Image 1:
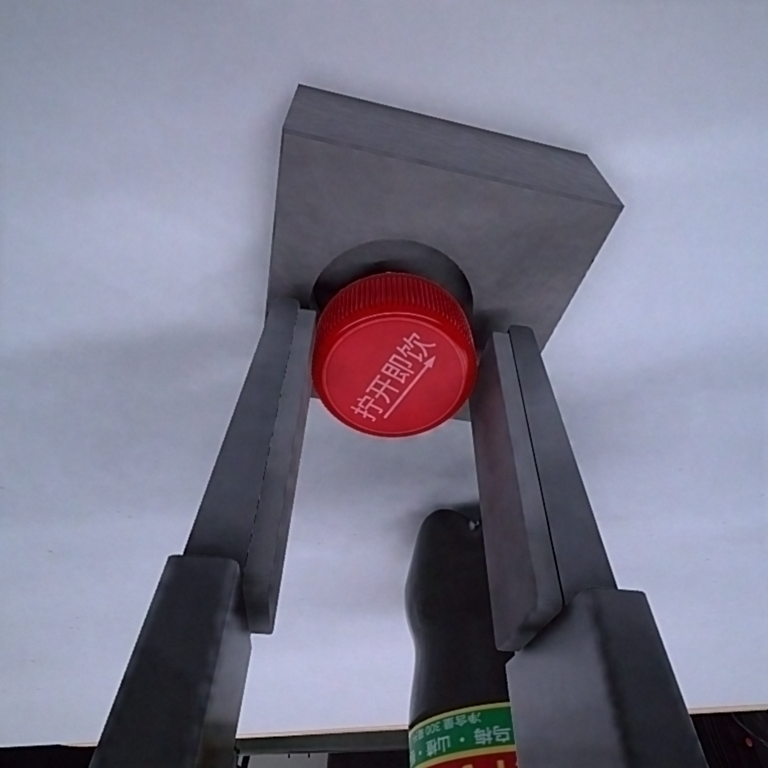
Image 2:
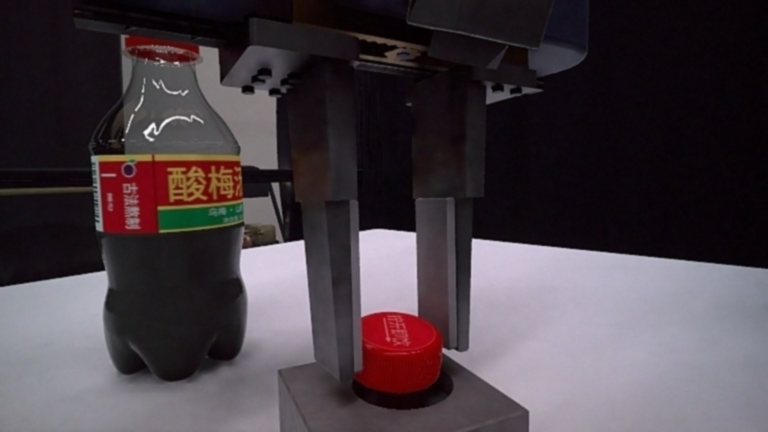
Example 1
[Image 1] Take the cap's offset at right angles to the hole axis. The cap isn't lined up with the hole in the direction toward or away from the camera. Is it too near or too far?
Too far
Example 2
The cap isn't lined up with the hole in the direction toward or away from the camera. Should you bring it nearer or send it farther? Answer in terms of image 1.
Nearer
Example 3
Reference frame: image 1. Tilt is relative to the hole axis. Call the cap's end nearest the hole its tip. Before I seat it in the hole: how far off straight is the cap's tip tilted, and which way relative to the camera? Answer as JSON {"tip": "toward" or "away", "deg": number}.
{"tip": "away", "deg": 8}
